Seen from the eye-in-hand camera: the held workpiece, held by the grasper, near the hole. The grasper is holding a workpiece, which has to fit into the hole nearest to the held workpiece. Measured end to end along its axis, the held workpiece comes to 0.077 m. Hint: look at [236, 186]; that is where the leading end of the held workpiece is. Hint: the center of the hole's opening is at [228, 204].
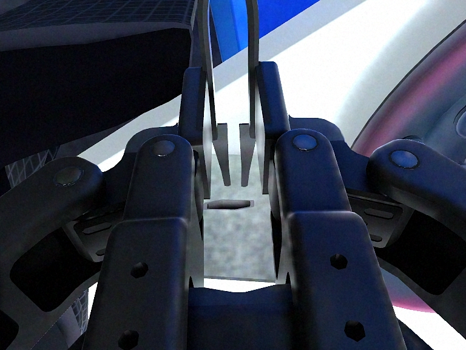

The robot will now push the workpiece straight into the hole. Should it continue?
No. Shift the workpiece 3 mm left and 4 mm towards the camera. Then push it straight in.
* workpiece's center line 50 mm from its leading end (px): [230, 59]
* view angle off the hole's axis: 46°
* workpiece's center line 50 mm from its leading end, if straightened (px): [231, 60]
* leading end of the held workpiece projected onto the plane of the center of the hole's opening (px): [236, 197]
